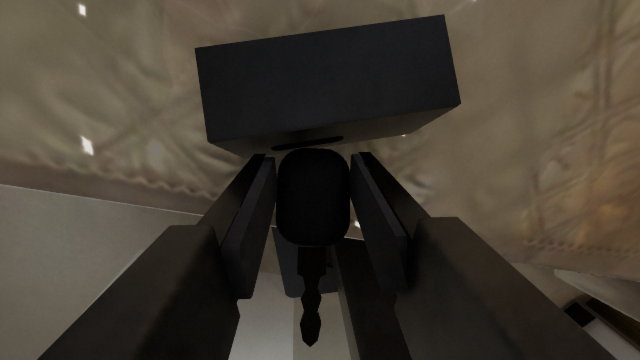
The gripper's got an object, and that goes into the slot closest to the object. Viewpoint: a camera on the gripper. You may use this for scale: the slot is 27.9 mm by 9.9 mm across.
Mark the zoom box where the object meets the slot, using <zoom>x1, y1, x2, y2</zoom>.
<zoom>180, 70, 470, 360</zoom>
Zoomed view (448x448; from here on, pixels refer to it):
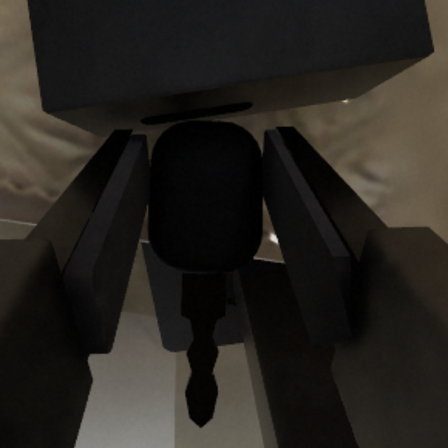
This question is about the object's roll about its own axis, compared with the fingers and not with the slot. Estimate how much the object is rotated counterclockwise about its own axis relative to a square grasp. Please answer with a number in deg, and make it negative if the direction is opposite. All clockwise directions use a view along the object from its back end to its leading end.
1
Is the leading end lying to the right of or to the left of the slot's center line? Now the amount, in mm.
2.4 mm right
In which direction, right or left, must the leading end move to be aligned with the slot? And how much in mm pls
2.4 mm left
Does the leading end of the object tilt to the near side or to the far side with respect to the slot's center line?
Far side
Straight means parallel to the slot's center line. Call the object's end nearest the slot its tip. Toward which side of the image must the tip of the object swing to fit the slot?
Left
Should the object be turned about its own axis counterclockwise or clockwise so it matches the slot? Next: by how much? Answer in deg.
0 degrees
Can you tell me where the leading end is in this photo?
(208, 122)
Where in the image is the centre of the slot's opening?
(197, 114)
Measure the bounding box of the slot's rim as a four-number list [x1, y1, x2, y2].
[140, 102, 252, 124]
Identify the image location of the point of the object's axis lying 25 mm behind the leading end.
(205, 224)
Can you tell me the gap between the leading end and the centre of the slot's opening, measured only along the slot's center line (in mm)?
2.5
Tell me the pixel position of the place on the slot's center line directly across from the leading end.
(198, 123)
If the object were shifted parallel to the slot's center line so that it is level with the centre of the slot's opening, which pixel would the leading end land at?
(206, 112)
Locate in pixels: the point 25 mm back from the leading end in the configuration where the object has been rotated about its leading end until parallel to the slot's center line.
(224, 222)
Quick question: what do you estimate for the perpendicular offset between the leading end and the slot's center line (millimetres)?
2.4
